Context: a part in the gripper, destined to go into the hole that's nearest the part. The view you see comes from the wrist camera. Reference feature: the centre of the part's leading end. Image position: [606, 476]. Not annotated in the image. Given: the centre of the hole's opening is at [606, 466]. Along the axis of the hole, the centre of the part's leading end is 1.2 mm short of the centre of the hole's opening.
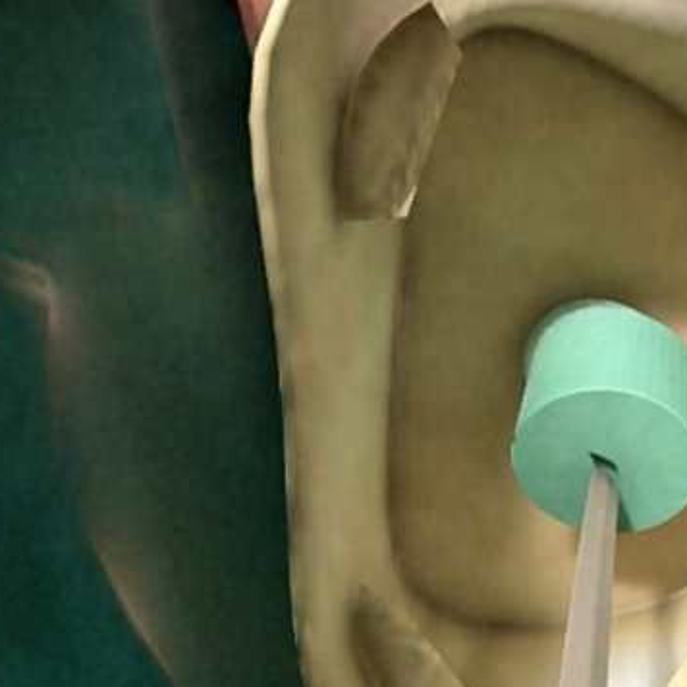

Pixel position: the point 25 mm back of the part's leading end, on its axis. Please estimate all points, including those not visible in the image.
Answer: [601, 534]
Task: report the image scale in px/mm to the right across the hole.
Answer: 4.2
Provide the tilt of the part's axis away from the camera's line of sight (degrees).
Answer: 30°
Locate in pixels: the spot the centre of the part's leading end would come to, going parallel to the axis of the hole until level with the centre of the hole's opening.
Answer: [606, 472]
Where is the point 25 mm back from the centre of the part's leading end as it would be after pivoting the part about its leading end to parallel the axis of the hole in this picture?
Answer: [597, 552]
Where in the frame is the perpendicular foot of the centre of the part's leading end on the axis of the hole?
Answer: [606, 470]
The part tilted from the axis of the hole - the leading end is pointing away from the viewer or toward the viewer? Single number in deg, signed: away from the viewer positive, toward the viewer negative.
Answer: 12
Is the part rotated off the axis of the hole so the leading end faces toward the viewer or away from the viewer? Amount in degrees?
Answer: Away, 12°
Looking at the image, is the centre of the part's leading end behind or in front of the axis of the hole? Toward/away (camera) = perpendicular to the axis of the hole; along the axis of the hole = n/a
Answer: Behind
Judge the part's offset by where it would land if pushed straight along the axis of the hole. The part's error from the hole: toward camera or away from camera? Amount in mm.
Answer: Away from camera, 2 mm.
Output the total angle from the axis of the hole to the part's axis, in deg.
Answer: 12°
